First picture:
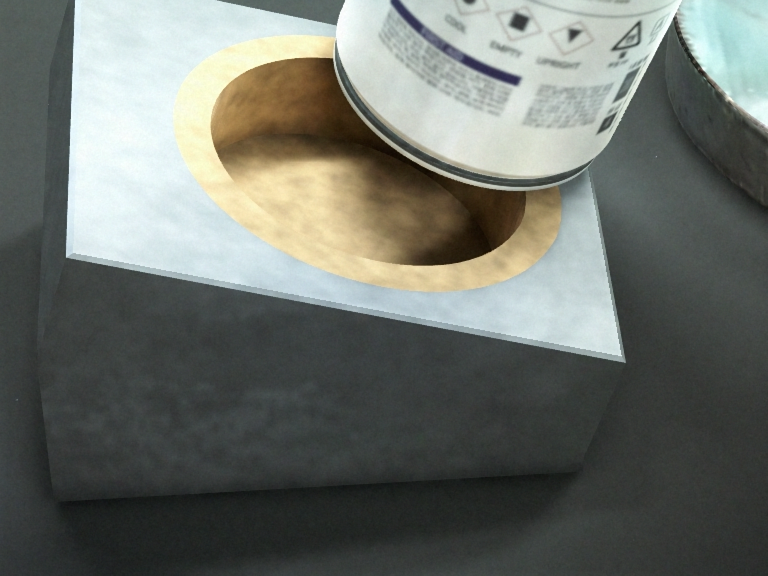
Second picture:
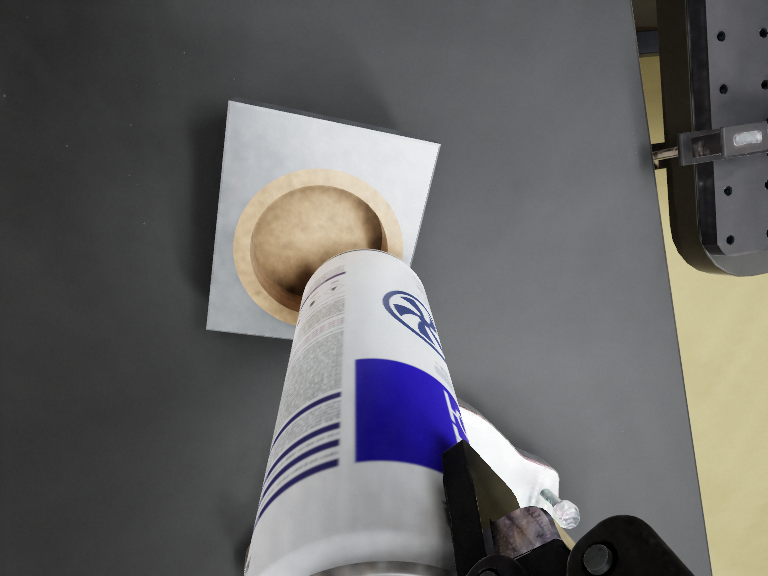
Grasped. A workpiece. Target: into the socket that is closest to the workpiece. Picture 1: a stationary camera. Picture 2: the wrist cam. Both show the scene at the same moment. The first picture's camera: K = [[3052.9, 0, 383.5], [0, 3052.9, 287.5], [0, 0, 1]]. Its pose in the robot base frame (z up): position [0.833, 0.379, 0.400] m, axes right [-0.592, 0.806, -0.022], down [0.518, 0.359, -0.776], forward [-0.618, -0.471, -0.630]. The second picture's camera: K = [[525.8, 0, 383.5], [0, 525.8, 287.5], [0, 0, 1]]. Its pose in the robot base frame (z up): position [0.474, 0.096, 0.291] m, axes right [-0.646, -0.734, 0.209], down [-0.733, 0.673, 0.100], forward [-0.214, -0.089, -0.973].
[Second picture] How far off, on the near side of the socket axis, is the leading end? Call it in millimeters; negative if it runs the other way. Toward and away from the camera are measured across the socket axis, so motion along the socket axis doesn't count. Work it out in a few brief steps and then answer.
The second picture: leading end at (364, 304), socket at (320, 253)
The first picture: leading end at (468, 91), socket at (369, 157)
Let g be the gap along the axis, d the offset away from the second picture's camera, and s the offset to the right in the second picture
s ≈ 16.4 mm
In the second picture it looks 26.5 mm out along the axis: 0.33 g + 0.94 d - 0.09 s = 26.5
In the first picture it looks 19.5 mm out along the axis: 0.82 g + 0.33 d + 0.47 s = 19.5
Solving: g = 2.8 mm, d = 28.8 mm
Final answer: -28.8
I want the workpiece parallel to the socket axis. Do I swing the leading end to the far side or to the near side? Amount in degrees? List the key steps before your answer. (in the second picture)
Leading end at (364, 304)
50 mm back along its center line: (366, 358)
If it were straight, that would be at (377, 356)
The difference has a component of 0.5 px to the far side
At about 2.13 px/mm, that's 0.5 / 2.13 = 0.2 mm
Its back end leans asin(0.2 / 50) = 0° that way
Final answer: 0°
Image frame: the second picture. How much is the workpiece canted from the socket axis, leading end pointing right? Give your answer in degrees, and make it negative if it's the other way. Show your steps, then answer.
Leading end at (364, 304)
50 mm back along its center line: (366, 358)
If it were straight, that would be at (377, 356)
The difference has a component of 11.6 px left
At about 2.48 px/mm, that's 11.6 / 2.48 = 4.7 mm
Its back end leans asin(4.7 / 50) = 5° that way, so its leading end points right
Final answer: 5
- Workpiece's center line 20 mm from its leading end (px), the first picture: (502, 18)
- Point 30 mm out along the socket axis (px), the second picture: (322, 277)
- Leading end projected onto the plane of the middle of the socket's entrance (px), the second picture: (363, 301)
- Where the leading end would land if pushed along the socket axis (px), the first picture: (463, 103)
